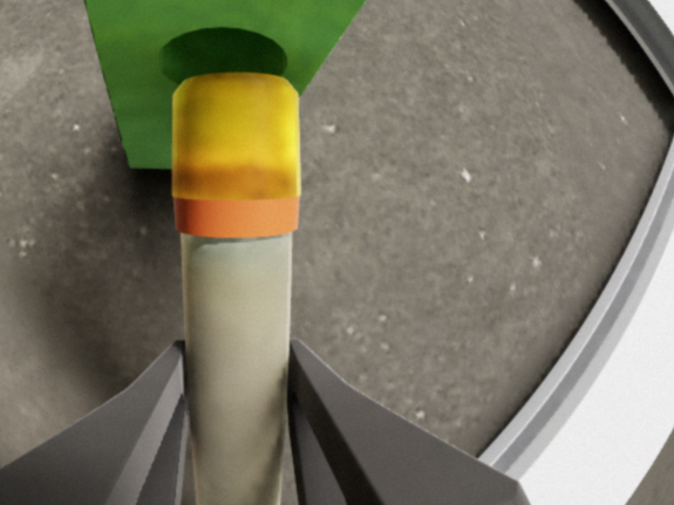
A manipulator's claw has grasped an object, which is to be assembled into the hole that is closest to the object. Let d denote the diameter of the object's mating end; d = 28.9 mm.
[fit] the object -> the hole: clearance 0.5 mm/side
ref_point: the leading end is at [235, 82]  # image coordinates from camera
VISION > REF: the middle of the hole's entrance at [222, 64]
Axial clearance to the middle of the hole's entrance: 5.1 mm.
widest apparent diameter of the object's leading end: 115 px
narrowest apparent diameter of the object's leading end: 20 px
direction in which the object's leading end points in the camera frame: [-0.01, -0.99, -0.16]
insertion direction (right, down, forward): [0.00, -0.99, 0.15]
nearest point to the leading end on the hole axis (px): [222, 83]
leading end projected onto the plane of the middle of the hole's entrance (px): [235, 63]
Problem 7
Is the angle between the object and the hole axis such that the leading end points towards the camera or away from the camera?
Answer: towards
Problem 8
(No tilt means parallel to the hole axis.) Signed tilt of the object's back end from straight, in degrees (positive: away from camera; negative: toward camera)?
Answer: +18°
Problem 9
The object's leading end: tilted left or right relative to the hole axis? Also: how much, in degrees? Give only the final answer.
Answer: 1 degree left
